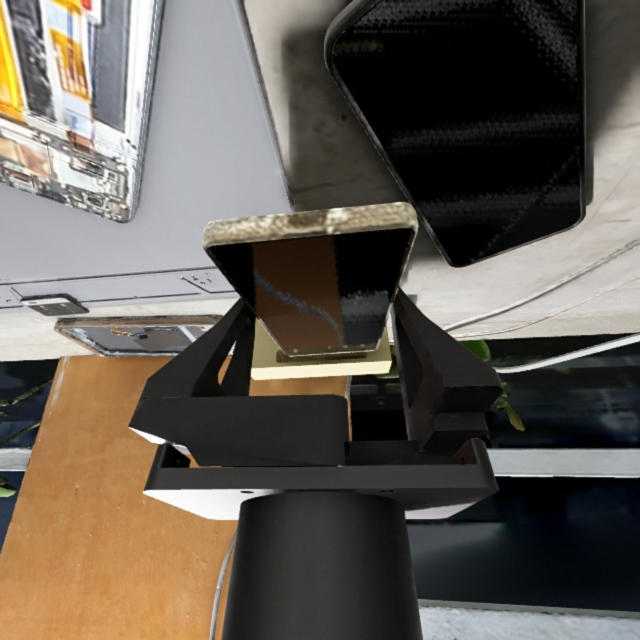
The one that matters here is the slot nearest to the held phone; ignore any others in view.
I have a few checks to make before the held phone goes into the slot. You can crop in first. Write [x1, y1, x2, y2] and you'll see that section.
[170, 110, 500, 440]
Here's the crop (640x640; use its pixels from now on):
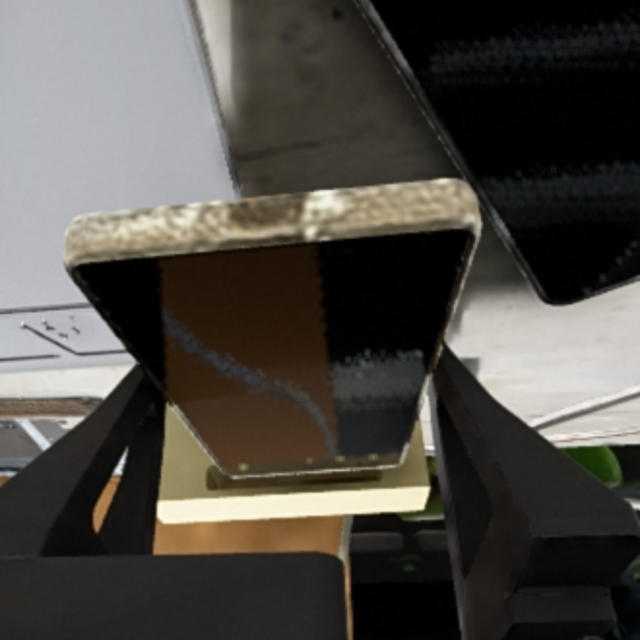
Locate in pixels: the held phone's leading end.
[312, 461]
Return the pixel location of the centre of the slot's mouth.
[293, 472]
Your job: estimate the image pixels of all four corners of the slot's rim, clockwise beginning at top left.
[206, 465], [380, 455], [383, 481], [205, 490]
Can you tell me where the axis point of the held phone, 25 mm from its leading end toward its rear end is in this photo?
[309, 445]
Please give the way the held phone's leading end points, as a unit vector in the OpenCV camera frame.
[0.08, 0.34, 0.94]
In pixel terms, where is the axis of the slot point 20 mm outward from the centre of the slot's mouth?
[289, 454]
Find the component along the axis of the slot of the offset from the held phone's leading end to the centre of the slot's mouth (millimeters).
8
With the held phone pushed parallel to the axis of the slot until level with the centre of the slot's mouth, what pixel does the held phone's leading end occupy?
[313, 468]
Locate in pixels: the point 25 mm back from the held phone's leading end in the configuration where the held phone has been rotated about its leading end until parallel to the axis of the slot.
[309, 437]
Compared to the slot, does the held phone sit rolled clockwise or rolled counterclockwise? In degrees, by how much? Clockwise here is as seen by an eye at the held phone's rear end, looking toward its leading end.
1° counterclockwise
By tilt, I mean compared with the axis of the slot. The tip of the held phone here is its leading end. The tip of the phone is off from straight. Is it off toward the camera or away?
away
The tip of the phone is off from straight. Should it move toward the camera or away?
toward
